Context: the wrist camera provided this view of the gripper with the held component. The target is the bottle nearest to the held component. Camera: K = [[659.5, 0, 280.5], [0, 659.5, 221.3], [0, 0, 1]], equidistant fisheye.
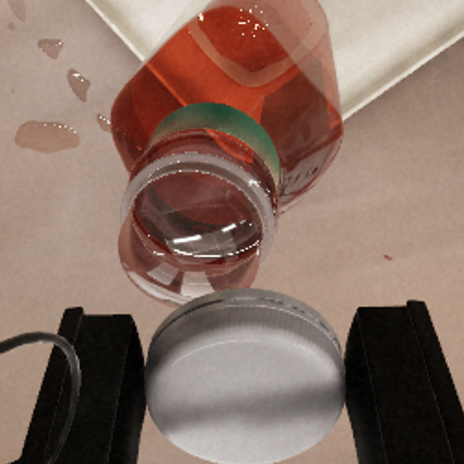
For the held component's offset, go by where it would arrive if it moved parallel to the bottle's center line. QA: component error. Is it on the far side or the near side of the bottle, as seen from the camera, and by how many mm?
Far side, 0.9 mm

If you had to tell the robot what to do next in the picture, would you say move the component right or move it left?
I'd say move it left.

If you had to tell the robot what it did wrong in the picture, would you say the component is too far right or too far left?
I'd say it's too far right.

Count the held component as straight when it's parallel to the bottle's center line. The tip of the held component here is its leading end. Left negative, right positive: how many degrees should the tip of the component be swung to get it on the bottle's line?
5°

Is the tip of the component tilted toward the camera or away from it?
away
